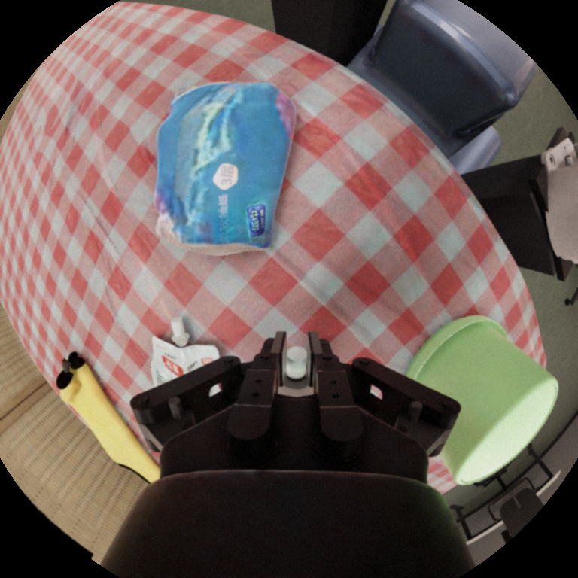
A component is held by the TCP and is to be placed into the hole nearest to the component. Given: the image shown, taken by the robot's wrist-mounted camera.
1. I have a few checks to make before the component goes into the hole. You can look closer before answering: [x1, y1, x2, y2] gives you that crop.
[250, 320, 350, 420]
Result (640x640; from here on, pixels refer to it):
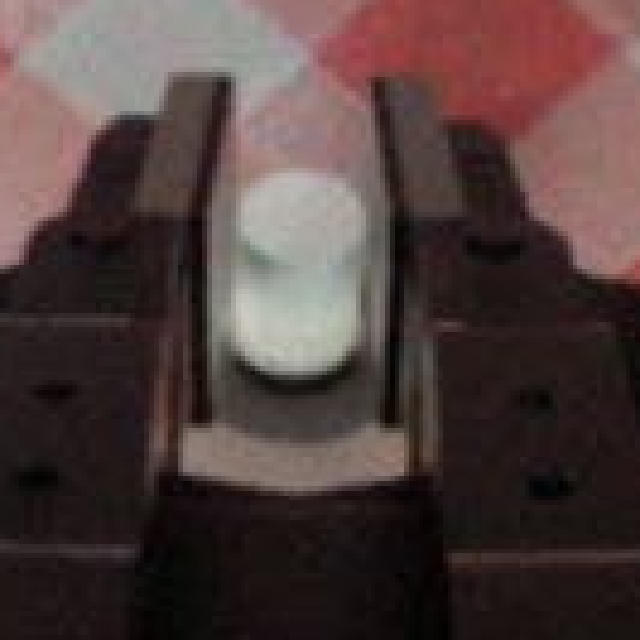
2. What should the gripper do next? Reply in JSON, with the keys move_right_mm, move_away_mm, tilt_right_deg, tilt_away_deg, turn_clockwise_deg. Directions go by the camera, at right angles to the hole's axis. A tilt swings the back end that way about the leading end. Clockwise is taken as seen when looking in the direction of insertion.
{"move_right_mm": 0.3, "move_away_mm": -0.6, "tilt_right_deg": -2, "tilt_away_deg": -7, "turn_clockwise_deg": 0}
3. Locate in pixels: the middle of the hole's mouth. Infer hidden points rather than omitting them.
[295, 334]
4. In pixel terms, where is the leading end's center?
[293, 325]
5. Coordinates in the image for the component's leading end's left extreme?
[227, 322]
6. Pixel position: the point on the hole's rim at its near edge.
[294, 395]
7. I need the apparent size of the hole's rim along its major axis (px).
142 px
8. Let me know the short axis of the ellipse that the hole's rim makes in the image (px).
119 px
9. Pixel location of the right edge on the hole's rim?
[366, 335]
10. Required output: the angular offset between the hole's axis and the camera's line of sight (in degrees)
30°
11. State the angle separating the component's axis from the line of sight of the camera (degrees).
37°
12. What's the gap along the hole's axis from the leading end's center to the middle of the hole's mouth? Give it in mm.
1.0 mm
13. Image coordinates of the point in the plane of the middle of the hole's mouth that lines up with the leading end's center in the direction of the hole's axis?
[293, 329]
